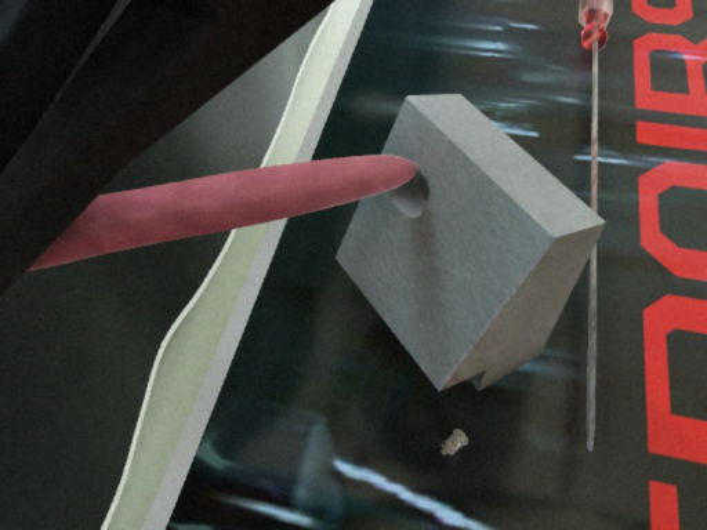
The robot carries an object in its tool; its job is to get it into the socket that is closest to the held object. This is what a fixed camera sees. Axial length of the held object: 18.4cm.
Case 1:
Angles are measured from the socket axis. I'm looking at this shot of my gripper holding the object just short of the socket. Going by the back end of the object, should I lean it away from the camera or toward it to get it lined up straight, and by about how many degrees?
Toward the camera, 2°

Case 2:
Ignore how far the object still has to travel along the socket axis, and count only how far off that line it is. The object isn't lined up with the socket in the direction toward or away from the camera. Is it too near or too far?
Too near

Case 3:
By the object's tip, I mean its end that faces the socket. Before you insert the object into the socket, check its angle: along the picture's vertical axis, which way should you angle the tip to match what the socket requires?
Down

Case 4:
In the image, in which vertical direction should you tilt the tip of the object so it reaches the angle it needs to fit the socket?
Down

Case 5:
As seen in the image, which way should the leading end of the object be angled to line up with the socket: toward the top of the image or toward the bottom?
bottom

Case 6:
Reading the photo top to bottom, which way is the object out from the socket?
Toward the top

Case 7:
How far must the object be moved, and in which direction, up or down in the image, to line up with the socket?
5 mm down

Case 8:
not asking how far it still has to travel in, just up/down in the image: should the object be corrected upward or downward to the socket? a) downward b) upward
a
